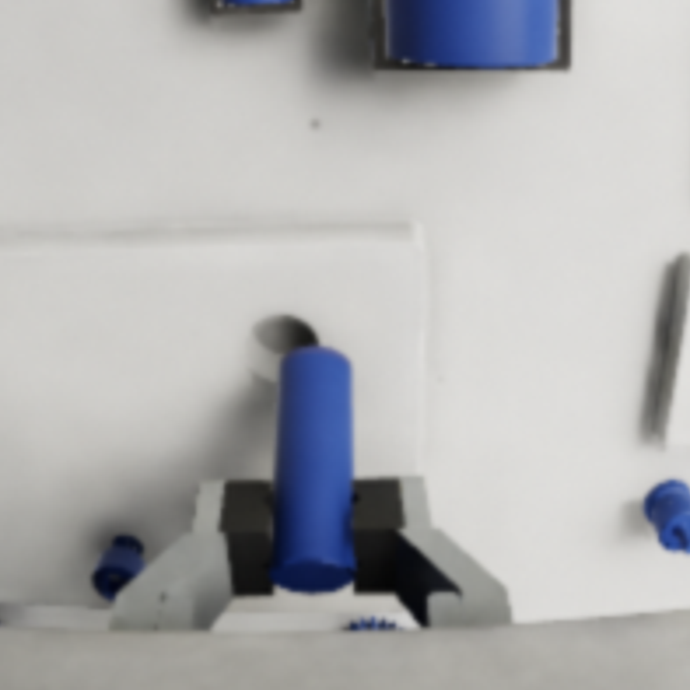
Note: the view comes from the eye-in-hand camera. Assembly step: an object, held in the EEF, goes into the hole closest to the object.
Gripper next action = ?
Tilt the object's rear end 3° left and 25° towards the camera, pivoting on its leading end. Shift the object 7.7 mm left. Then push it straight in.
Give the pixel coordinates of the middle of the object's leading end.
[315, 367]
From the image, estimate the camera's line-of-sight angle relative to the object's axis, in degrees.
53
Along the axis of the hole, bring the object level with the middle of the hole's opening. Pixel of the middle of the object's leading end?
[316, 352]
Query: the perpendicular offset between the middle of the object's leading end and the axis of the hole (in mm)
7.7
